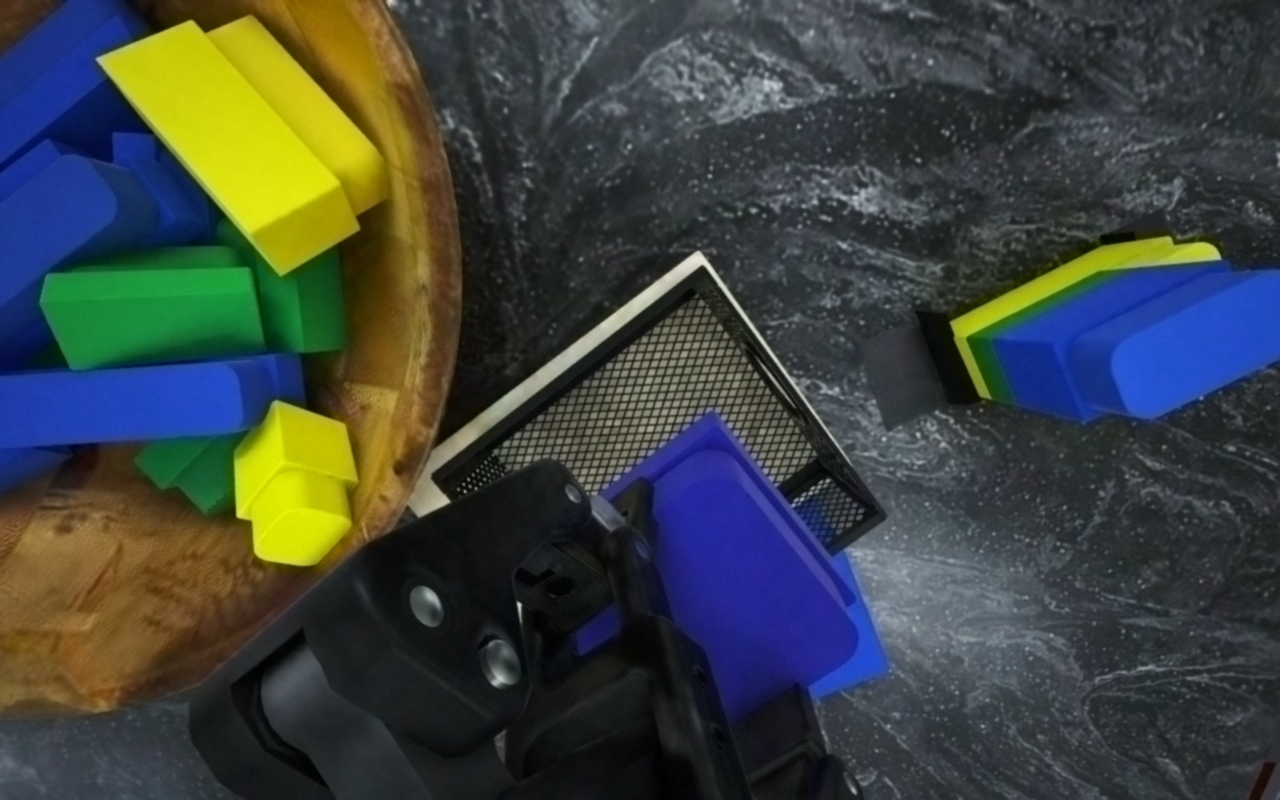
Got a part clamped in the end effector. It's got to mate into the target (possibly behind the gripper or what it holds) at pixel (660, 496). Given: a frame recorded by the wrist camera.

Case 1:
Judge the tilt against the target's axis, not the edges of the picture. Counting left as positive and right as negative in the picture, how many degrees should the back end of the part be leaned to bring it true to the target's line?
-4°
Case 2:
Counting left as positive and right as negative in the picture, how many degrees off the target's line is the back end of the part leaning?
4°
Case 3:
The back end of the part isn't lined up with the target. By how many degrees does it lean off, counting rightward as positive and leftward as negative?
-4°
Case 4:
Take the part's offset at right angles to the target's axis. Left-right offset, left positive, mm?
-7 mm
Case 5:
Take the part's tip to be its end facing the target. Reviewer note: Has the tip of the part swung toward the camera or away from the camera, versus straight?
The tip has swung 5° toward the camera.
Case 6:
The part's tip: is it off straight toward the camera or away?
Toward, by 5°.
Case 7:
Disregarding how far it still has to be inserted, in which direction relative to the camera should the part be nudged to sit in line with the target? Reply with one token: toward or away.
toward
